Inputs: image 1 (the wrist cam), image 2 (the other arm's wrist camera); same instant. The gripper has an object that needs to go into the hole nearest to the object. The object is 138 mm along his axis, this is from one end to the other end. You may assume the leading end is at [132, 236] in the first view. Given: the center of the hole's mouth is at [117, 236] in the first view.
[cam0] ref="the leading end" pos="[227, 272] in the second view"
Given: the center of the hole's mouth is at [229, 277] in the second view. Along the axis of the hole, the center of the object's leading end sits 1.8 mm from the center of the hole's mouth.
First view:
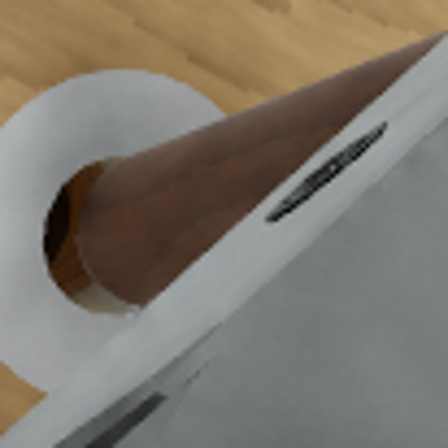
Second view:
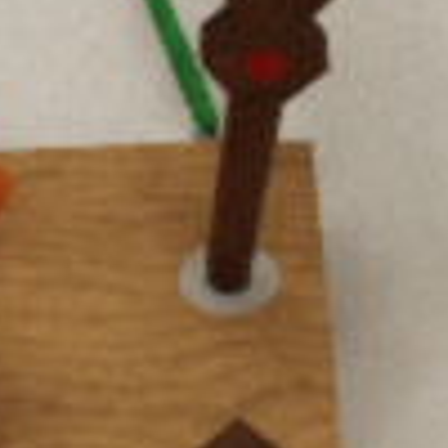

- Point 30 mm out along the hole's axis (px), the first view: [297, 268]
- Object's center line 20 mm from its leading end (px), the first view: [246, 198]
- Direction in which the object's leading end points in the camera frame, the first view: [-0.52, 0.27, 0.81]
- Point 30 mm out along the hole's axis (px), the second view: [227, 182]
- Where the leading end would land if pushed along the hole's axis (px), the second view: [227, 278]
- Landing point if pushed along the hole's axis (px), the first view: [122, 235]
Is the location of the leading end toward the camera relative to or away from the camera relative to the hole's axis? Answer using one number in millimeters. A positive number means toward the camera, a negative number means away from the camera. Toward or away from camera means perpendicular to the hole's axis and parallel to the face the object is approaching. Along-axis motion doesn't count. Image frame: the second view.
+0.2
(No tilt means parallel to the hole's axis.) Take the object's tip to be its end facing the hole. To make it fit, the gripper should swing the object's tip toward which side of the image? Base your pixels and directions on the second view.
Right
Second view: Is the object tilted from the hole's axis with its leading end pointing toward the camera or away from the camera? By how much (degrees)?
Away, 10°
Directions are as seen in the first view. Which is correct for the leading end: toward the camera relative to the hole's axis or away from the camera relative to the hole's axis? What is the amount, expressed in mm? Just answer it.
Away, 0.4 mm
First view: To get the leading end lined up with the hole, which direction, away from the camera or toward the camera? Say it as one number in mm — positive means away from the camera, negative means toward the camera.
-0.4
